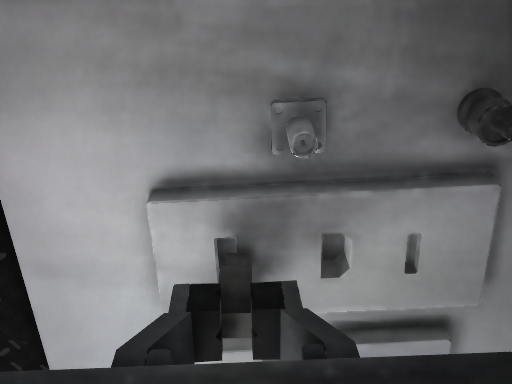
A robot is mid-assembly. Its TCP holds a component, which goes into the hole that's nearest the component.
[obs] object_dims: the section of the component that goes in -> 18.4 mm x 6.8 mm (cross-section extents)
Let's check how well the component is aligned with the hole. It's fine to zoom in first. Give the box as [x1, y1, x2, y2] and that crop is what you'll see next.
[170, 200, 310, 340]
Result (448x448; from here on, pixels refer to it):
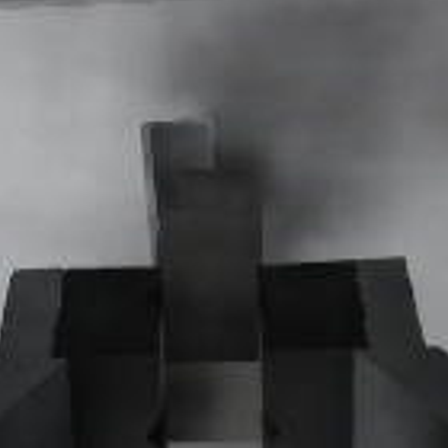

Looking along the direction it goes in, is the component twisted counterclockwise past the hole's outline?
No.

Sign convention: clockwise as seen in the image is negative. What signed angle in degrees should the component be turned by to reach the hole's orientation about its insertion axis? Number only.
2

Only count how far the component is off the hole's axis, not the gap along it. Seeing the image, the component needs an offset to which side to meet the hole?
The left

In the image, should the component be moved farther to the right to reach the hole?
No

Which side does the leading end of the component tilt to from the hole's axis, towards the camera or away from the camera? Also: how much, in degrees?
1° towards

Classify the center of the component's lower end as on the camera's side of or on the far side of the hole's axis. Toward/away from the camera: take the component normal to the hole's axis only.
Far side
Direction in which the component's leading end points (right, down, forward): [-0.03, -0.46, 0.89]
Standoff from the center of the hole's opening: 2.8 mm

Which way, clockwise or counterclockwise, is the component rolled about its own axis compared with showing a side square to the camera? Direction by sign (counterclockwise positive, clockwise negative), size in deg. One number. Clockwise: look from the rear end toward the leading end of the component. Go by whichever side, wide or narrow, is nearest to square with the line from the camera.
1
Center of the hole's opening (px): [182, 198]
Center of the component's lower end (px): [214, 239]
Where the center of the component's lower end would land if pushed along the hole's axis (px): [214, 224]
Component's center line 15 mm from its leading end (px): [213, 329]
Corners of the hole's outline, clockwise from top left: [140, 122], [212, 118], [221, 270], [153, 273]
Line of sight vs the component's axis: 36°
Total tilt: 1°
